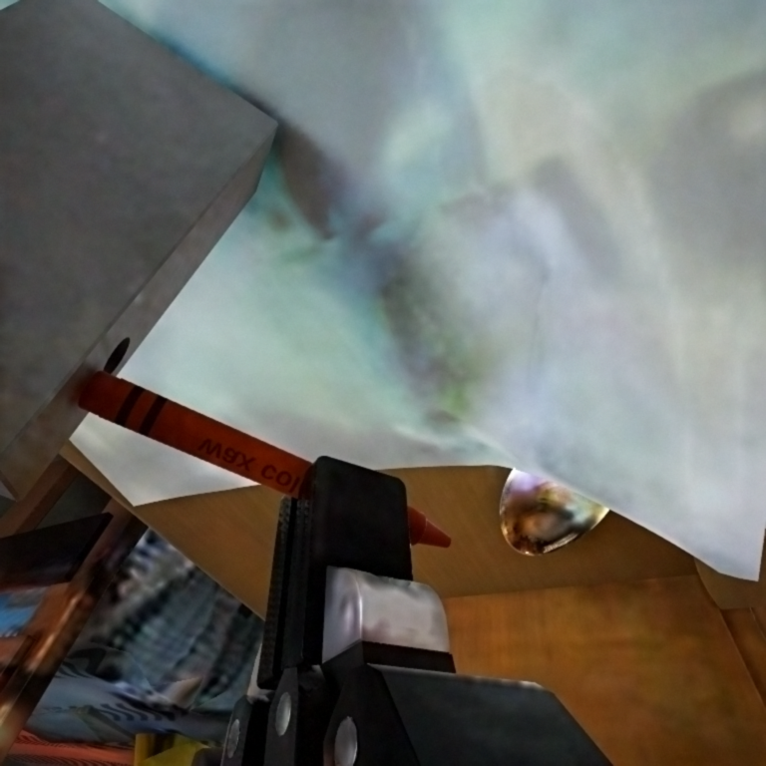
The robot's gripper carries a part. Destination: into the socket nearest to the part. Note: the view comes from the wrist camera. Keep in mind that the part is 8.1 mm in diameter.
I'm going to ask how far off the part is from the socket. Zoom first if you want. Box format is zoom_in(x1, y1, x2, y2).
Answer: zoom_in(20, 270, 330, 580)
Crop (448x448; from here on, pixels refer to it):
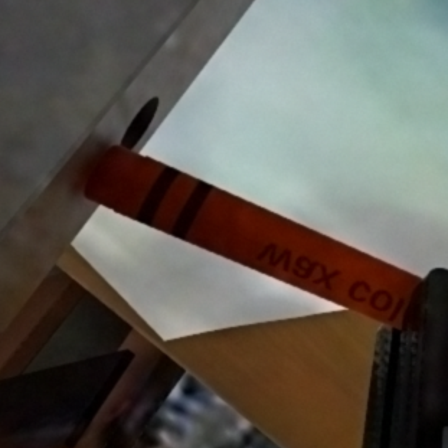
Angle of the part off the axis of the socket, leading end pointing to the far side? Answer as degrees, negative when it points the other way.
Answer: -2
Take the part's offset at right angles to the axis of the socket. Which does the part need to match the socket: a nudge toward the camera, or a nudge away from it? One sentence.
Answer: It needs a nudge away from the camera.
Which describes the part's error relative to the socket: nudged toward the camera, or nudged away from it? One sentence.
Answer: It's nudged toward the camera.
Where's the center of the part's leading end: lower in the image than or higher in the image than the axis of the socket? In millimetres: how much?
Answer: Lower, 7.3 mm
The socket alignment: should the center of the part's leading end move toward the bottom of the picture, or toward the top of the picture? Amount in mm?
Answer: Up, 7.3 mm
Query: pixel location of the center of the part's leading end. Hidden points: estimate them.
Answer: [99, 170]
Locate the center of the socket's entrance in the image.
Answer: [138, 126]
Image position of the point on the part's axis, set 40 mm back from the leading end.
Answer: [382, 291]
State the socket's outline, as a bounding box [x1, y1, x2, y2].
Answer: [118, 96, 158, 156]
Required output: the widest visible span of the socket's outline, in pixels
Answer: 70 px
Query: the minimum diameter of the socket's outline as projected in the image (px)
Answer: 17 px
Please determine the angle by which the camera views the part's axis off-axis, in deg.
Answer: 79 degrees
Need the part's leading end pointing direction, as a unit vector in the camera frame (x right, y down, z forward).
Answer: [-0.85, -0.44, -0.29]
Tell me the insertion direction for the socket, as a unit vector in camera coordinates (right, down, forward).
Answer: [-0.85, -0.48, -0.24]
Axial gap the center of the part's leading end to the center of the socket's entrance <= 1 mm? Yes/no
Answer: Yes
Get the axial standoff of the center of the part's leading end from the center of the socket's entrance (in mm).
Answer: 0.4 mm
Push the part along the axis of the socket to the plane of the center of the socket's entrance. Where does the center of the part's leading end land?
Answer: [96, 168]
